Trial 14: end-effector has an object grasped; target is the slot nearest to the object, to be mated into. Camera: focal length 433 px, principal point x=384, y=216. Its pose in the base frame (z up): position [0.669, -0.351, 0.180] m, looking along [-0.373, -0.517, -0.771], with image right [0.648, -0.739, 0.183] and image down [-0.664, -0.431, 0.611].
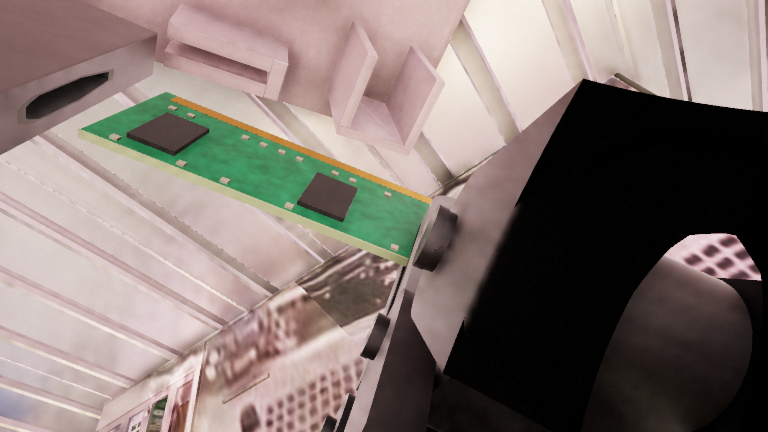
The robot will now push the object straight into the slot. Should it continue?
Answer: No. Tilt the object's back end 7° away from the camera, pivoting on its leading end. Move the object 15.3 mm away from the camera. Then slide it straight in.

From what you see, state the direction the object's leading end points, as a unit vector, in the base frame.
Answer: [-0.34, 0.87, -0.36]

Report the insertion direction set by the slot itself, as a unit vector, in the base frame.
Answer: [-0.29, 0.92, -0.25]

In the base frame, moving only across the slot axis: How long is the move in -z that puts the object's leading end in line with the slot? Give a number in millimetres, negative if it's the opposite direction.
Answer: 12.5

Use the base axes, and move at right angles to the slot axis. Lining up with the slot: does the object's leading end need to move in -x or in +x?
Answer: -x

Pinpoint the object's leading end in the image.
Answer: x=127, y=111

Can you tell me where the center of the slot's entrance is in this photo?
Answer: x=72, y=92

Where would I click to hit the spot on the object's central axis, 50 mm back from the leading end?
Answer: x=365, y=206

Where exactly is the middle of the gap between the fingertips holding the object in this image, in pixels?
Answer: x=466, y=262

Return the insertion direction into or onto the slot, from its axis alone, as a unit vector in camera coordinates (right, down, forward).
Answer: [-0.92, -0.36, -0.17]

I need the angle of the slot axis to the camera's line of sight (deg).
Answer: 62°

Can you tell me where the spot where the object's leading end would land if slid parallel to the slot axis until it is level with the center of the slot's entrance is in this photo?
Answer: x=28, y=72
